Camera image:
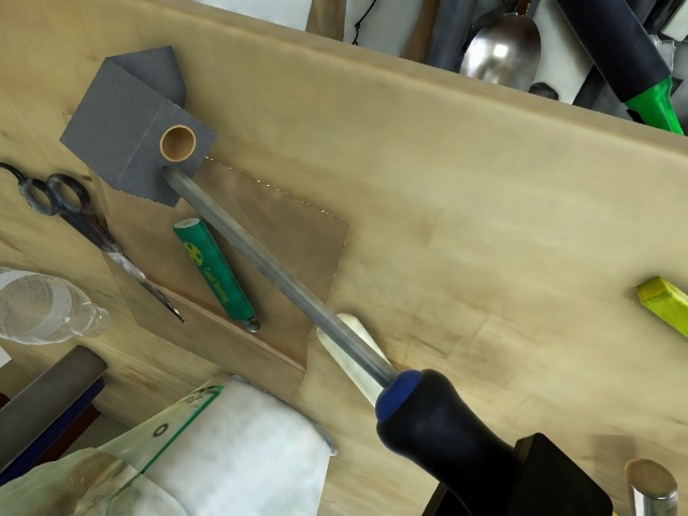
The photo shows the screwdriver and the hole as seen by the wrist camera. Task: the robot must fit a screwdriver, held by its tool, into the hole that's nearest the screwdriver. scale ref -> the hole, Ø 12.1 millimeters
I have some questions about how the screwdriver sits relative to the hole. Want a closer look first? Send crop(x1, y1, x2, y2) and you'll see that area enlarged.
crop(100, 80, 230, 210)
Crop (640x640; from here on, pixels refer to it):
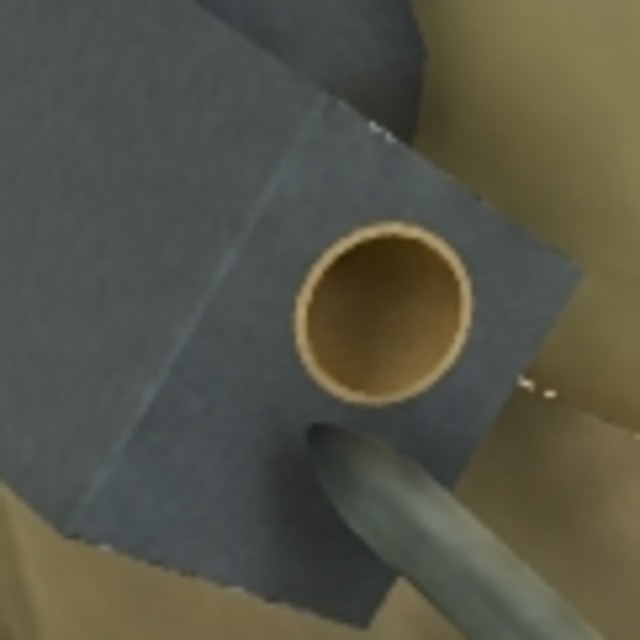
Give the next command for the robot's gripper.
Tilt the screwdriver's tail end 5 degrees up in the image and 8 degrees towards the camera, pivoting on its leading end. Shift the screwdriver 0.0094 m up in the image and 0.0027 m away from the camera. Then guide it straight in.
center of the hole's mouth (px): (387, 316)
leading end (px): (315, 429)
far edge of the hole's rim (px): (441, 362)
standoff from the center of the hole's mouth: 0.0047 m
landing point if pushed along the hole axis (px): (275, 398)
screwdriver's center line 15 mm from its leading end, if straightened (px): (449, 535)
